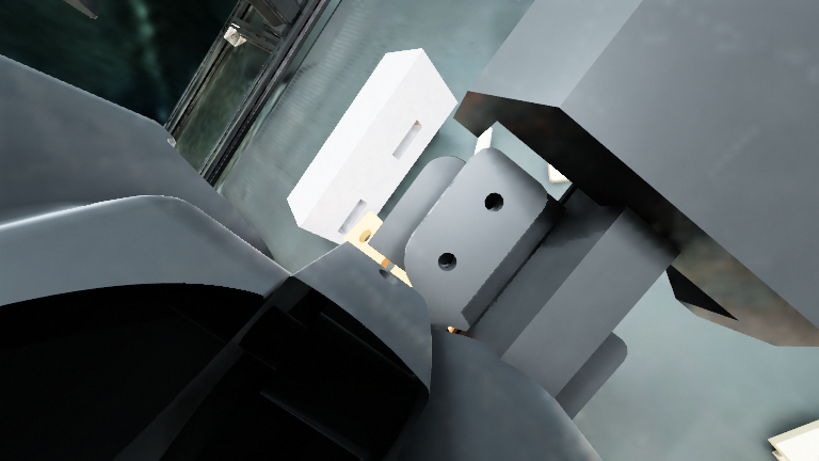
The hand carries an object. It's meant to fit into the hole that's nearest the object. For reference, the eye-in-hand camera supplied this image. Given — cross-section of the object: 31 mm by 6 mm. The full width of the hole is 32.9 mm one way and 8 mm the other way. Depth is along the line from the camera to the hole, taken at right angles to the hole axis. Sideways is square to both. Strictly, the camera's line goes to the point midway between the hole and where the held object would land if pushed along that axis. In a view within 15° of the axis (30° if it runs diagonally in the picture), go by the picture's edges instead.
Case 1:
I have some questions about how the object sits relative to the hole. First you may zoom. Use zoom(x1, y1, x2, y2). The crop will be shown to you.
zoom(300, 180, 420, 300)
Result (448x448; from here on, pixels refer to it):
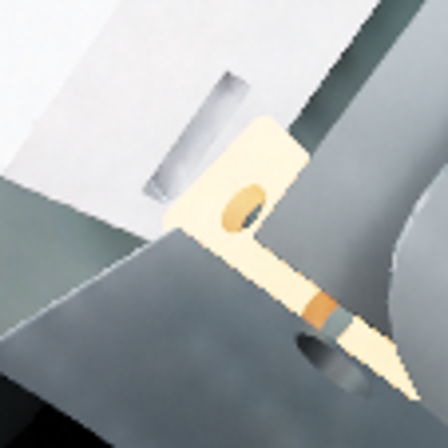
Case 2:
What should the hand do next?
Turn the object 10° counterclockwise, as seen from its back end. Then guide it straight in.
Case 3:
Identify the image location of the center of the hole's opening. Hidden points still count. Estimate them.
(196, 138)
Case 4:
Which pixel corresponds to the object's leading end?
(221, 171)
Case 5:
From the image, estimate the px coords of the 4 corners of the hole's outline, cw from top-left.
(226, 68), (253, 86), (168, 206), (139, 192)
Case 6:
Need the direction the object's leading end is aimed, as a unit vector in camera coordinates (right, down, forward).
[-0.50, -0.46, 0.73]
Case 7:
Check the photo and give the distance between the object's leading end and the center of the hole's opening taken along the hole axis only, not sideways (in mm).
15.0 mm
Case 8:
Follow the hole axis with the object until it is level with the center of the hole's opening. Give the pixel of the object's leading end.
(196, 140)
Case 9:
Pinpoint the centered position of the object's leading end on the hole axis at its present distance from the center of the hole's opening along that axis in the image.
(221, 169)
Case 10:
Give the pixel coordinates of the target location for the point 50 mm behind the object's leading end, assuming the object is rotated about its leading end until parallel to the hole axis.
(329, 304)
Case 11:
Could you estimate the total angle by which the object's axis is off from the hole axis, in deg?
1°
